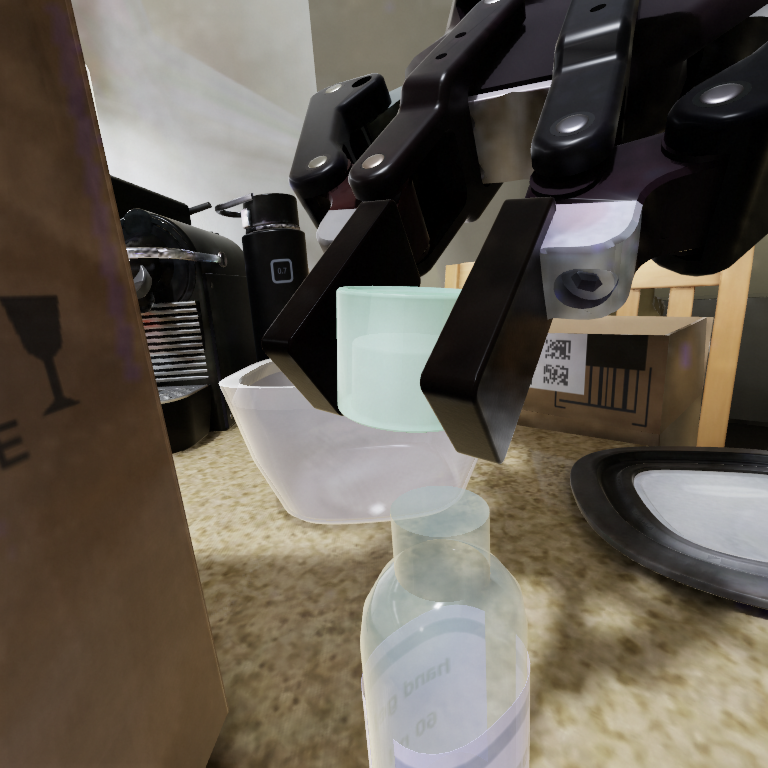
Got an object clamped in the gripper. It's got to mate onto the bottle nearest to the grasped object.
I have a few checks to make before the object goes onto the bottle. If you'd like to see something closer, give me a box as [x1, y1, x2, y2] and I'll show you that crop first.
[260, 240, 660, 640]
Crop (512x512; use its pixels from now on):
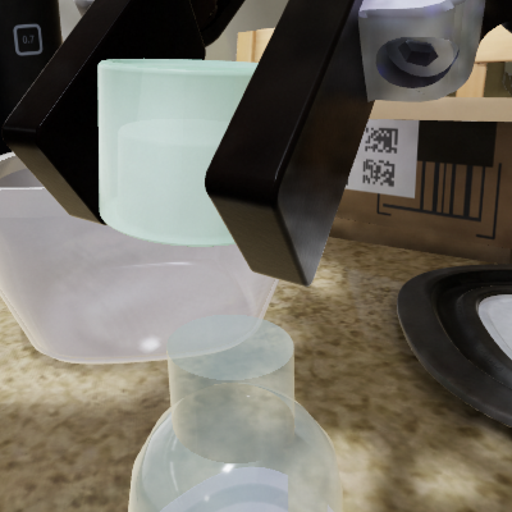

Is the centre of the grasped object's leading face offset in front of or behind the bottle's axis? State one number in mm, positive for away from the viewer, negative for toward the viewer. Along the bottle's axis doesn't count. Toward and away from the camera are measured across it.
-2.7

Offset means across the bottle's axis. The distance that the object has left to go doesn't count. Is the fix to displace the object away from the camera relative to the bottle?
Yes

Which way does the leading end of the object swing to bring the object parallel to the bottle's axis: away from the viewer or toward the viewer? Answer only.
toward

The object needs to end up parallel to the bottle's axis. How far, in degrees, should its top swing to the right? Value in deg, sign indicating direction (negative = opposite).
-6

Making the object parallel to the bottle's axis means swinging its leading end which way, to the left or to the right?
right

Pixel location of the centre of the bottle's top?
[229, 343]

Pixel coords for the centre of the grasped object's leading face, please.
[188, 214]

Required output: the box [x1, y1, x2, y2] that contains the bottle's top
[166, 314, 293, 380]

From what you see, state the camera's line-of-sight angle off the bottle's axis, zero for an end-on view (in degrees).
60

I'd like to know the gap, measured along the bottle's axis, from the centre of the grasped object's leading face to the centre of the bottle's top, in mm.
21.3

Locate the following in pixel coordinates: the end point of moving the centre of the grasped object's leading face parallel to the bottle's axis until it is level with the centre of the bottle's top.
[196, 353]
